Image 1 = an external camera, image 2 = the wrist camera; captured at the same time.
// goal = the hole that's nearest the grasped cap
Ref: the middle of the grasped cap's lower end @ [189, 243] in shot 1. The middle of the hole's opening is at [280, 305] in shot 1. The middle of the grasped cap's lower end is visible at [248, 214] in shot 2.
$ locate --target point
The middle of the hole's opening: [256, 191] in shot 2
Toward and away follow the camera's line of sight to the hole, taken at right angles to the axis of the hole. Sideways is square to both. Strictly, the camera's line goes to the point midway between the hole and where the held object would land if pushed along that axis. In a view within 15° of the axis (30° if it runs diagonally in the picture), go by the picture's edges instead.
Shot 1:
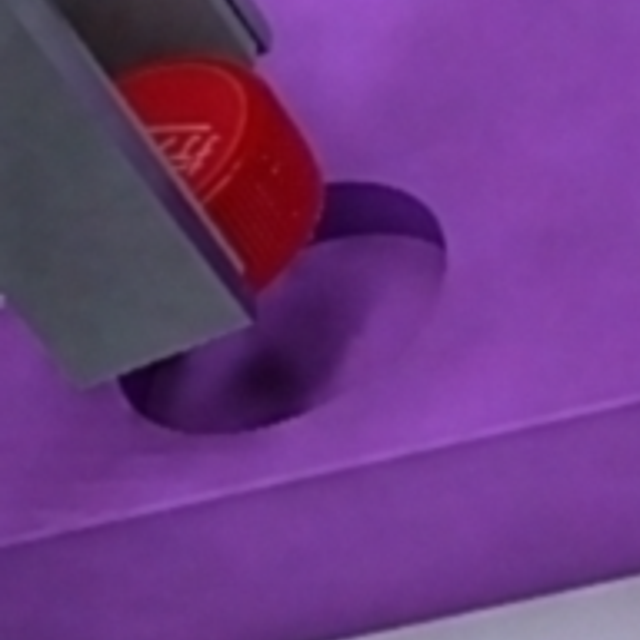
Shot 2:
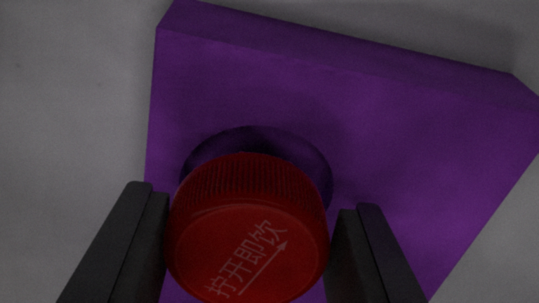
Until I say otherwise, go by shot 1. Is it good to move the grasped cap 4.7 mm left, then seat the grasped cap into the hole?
No. That move goes the wrong way. Swing the grasped cap's tail end 3 degrees right, pivoting on its leading end. Move the grasped cap 4.7 mm right. Then slide it straight in.
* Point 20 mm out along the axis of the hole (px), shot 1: [199, 162]
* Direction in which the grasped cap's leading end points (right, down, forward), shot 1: [0.37, 0.72, 0.59]
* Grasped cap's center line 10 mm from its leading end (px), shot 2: [247, 251]
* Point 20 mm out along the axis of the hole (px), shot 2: [255, 259]
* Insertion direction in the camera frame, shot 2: [-0.01, -0.57, 0.82]
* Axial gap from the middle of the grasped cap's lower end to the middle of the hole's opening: 12.3 mm
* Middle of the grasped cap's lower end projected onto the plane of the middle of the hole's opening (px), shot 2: [249, 176]
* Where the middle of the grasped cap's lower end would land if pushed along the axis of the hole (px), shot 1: [240, 330]
